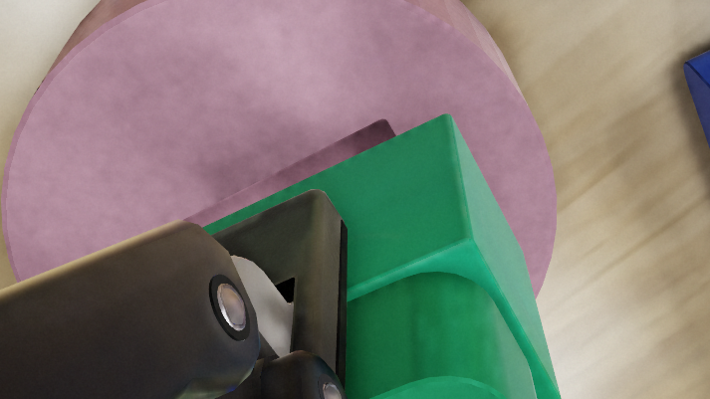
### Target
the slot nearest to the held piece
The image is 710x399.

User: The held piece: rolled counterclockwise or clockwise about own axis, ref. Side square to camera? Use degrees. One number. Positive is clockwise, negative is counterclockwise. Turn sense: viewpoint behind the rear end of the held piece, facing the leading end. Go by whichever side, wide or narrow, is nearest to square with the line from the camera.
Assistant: -33.1
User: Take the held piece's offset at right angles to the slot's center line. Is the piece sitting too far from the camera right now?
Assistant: No
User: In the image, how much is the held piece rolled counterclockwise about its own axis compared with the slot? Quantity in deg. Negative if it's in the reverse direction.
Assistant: -0.4
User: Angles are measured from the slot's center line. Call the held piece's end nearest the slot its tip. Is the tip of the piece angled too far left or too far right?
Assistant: Too far right
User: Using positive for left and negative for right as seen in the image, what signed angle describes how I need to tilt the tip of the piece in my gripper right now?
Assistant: 3.5°
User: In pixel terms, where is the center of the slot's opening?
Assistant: [285, 245]
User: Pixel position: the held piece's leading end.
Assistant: [324, 259]
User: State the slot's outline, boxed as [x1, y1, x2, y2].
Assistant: [113, 116, 455, 356]
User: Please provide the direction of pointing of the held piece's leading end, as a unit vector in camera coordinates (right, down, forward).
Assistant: [0.00, -0.51, 0.86]
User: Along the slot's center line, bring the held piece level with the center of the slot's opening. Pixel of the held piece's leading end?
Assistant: [321, 182]
